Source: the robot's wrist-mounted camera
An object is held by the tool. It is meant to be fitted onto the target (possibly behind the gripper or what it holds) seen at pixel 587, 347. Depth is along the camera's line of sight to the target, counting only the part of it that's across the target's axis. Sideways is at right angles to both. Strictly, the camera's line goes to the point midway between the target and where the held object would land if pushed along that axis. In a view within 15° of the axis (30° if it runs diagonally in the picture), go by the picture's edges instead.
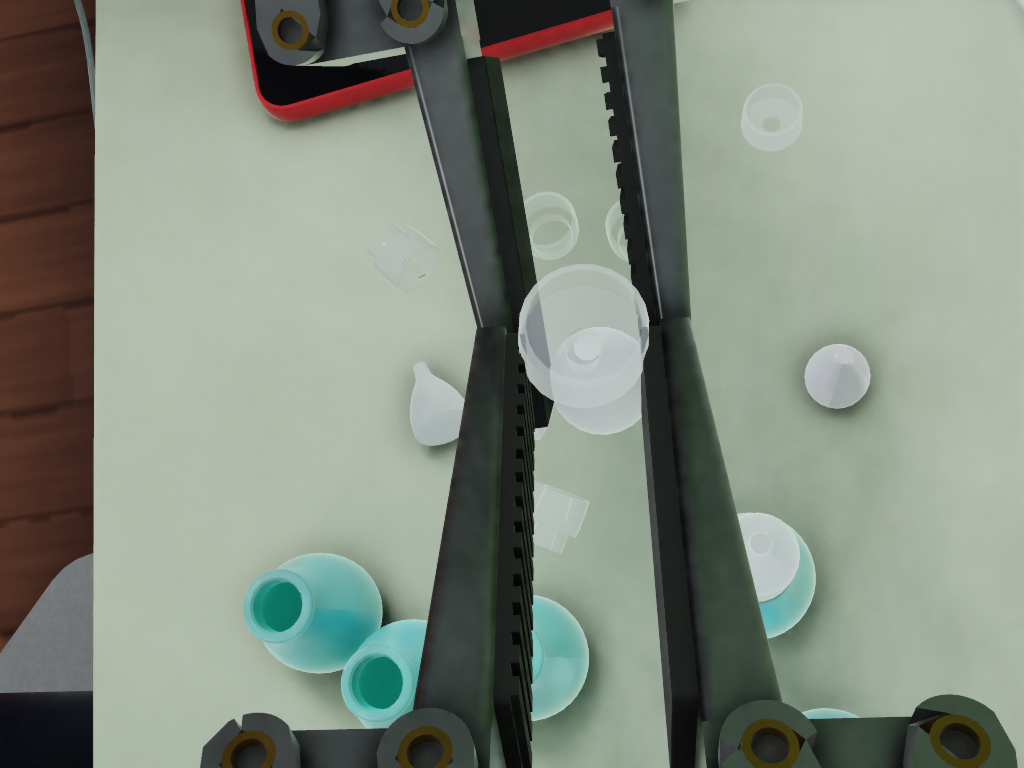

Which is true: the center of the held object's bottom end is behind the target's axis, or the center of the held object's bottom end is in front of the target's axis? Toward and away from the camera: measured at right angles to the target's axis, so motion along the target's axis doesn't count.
in front
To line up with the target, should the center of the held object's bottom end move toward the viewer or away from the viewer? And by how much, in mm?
away, 4 mm
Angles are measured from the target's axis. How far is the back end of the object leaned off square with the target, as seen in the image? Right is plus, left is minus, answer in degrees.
7°
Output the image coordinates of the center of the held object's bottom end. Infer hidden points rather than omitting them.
(583, 357)
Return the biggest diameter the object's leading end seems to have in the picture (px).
34 px
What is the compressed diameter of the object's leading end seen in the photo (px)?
32 px
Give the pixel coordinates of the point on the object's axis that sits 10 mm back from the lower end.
(583, 338)
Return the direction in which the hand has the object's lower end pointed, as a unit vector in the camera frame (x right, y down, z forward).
[0.05, 0.26, 0.96]
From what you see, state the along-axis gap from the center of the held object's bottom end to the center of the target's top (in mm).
8 mm
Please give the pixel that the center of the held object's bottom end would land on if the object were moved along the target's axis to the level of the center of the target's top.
(588, 370)
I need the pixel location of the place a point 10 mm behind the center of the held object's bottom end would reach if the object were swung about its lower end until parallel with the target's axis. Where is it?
(575, 339)
